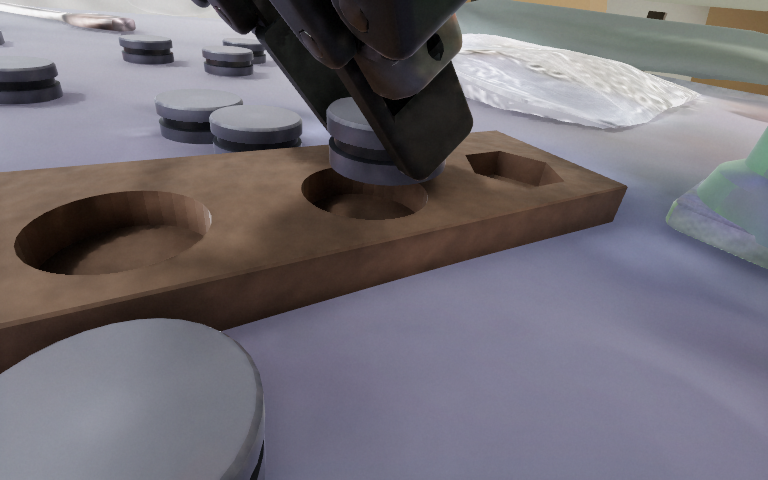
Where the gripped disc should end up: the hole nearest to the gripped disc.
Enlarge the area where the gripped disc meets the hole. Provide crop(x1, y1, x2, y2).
crop(240, 20, 530, 310)
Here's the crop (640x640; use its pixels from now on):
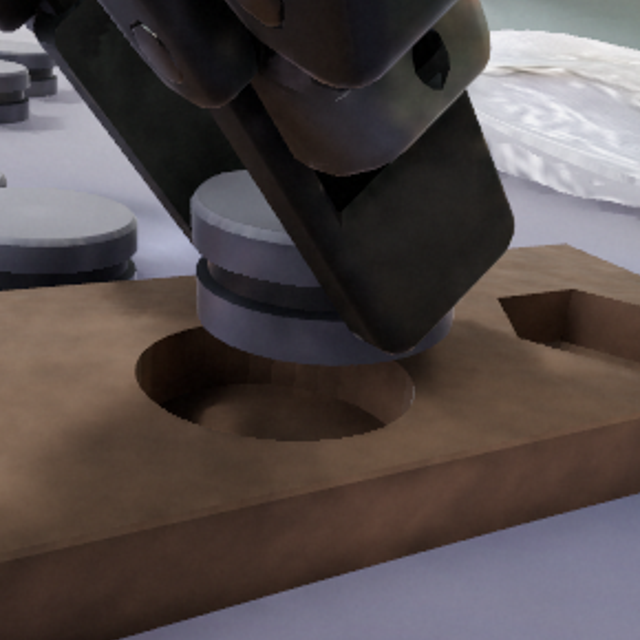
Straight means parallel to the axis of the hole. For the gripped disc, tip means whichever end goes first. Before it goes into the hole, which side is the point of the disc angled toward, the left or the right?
It's angled toward the right.
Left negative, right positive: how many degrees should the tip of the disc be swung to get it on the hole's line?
-4°
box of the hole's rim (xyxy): [135, 322, 415, 440]
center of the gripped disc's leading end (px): [324, 316]
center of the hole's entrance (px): [276, 374]
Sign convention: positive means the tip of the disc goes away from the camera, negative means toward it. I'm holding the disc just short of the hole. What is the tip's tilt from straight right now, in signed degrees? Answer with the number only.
2
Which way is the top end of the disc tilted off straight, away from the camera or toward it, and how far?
Toward the camera, 2 degrees
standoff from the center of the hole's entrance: 4.4 mm
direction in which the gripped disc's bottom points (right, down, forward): [-0.04, 0.84, 0.55]
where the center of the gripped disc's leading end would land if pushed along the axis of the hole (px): [321, 347]
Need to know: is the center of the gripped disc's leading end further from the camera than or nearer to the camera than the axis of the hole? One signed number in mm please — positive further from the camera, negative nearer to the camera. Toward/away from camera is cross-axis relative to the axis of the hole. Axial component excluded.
10.1
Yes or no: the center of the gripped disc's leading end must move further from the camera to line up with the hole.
no
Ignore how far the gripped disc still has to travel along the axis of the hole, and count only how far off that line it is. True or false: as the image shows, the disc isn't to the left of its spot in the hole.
True
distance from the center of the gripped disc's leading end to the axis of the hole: 11.4 mm
